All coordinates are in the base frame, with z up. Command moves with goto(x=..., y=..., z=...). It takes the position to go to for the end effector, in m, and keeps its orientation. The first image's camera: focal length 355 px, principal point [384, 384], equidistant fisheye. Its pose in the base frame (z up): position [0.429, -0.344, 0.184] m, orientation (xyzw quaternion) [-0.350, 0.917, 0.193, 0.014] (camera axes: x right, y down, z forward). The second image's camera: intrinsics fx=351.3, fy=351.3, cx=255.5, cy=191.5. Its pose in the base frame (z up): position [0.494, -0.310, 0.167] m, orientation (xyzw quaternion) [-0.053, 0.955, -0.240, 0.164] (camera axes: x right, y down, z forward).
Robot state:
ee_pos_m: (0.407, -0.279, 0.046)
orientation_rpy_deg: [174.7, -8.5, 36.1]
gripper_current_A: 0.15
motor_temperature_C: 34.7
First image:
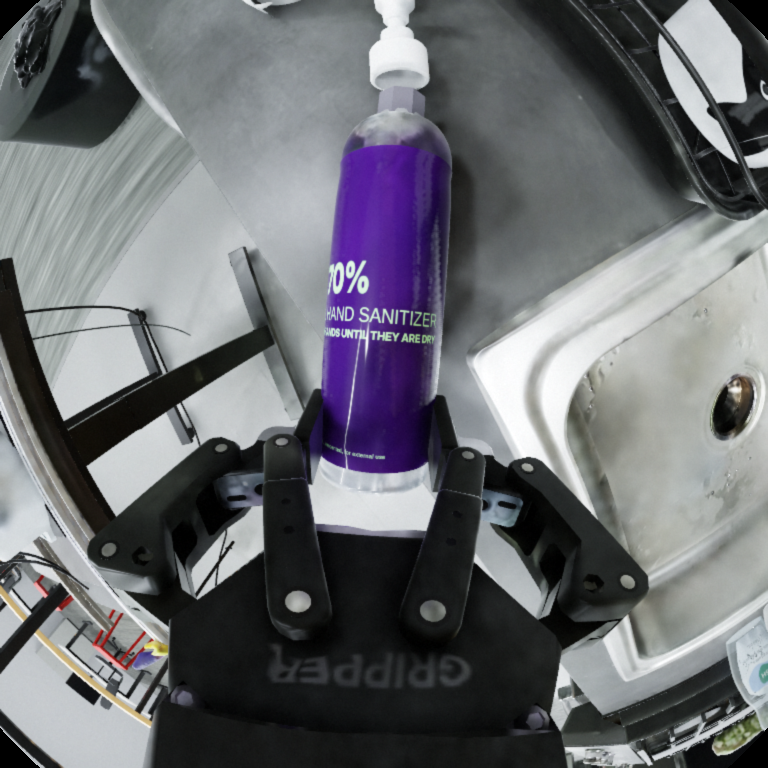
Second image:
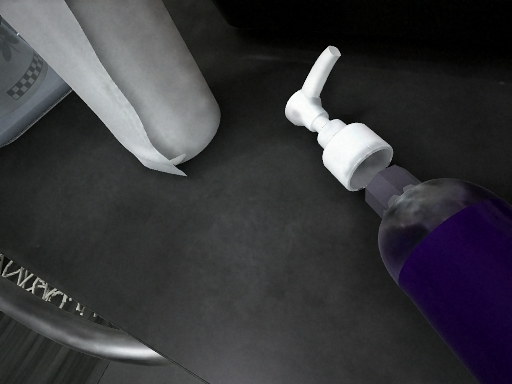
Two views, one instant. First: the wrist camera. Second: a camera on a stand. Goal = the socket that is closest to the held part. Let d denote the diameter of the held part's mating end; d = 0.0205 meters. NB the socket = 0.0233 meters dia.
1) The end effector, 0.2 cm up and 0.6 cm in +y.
goto(x=0.407, y=-0.273, z=0.048)
